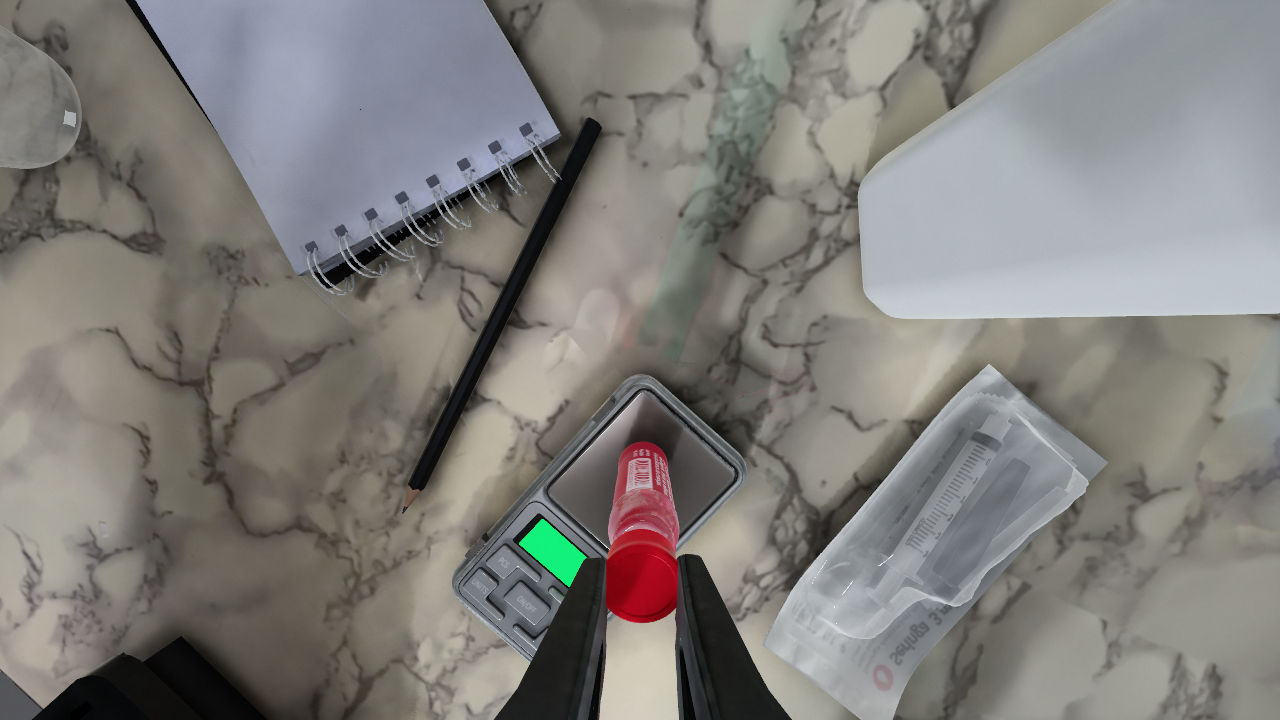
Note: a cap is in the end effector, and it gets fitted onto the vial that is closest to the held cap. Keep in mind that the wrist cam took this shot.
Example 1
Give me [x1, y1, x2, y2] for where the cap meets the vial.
[580, 490, 710, 620]
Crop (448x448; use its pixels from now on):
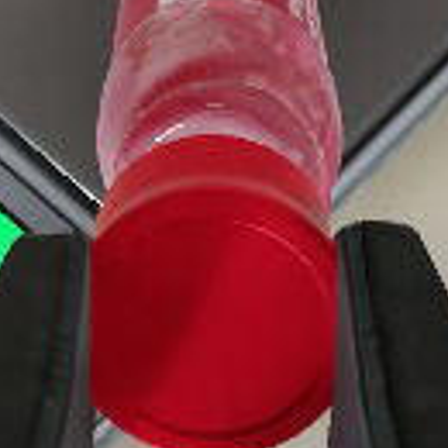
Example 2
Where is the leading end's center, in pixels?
[212, 241]
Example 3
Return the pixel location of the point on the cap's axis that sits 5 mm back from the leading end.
[212, 289]
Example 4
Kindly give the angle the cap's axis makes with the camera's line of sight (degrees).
34
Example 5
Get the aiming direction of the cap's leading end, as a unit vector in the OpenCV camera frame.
[0.00, -0.15, 0.99]
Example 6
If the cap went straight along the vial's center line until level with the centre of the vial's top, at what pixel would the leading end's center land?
[212, 210]
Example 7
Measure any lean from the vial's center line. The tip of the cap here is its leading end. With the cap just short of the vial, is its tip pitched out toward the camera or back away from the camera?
Out toward the camera
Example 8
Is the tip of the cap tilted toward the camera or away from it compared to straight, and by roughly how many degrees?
Toward the camera, 3°
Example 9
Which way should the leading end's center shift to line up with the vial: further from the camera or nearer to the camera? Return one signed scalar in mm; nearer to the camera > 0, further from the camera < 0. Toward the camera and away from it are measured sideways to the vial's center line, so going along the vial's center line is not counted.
0.3
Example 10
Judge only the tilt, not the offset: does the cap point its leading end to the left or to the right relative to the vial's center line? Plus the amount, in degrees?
0°
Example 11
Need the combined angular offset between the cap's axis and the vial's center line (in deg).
3
